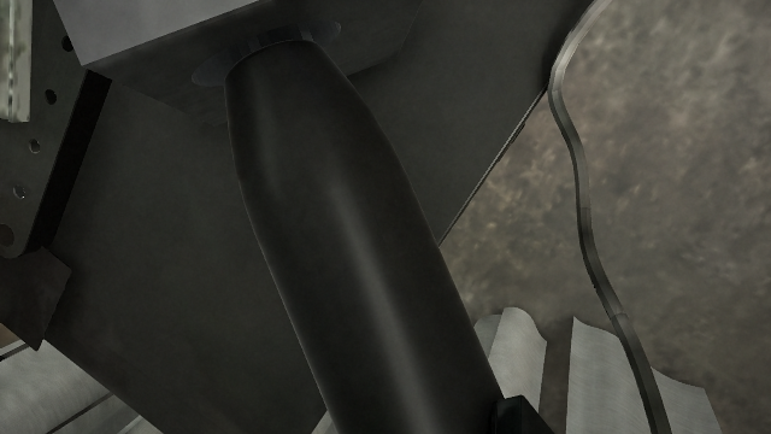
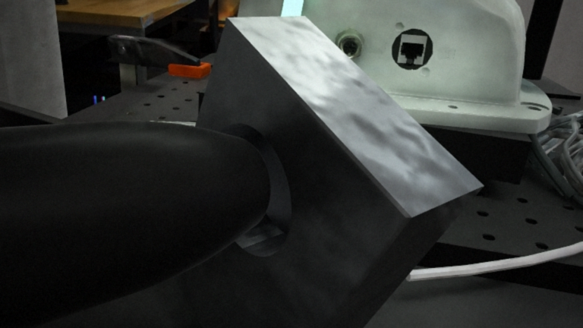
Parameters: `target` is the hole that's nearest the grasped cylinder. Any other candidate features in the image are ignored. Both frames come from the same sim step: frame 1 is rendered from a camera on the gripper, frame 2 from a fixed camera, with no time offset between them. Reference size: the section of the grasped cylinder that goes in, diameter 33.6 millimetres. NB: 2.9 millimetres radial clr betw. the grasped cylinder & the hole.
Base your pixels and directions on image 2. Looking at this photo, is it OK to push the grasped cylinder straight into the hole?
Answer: Not yet. Tilt the grasped cylinder's rear end 3° down in the image and 7° farther from the camera, pivoting on its leading end. Shift the grasped cylinder 2.5 mm down in the image and 4.2 mm farther from the camera. Then push it straight in.
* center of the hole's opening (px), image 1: (268, 55)
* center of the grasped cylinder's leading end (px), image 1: (271, 62)
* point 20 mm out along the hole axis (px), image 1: (298, 130)
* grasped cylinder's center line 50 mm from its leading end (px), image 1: (351, 253)
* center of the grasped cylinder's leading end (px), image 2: (243, 182)
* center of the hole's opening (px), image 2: (246, 190)
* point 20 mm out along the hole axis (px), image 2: (184, 208)
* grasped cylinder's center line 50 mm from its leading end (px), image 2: (59, 217)
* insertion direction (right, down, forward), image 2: [0.75, -0.20, 0.63]
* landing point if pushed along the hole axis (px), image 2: (251, 179)
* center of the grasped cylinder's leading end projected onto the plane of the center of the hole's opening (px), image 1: (266, 50)

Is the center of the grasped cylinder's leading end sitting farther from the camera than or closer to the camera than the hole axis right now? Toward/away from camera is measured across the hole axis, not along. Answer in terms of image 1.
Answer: closer

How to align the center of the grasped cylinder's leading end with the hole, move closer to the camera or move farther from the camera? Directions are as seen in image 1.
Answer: farther
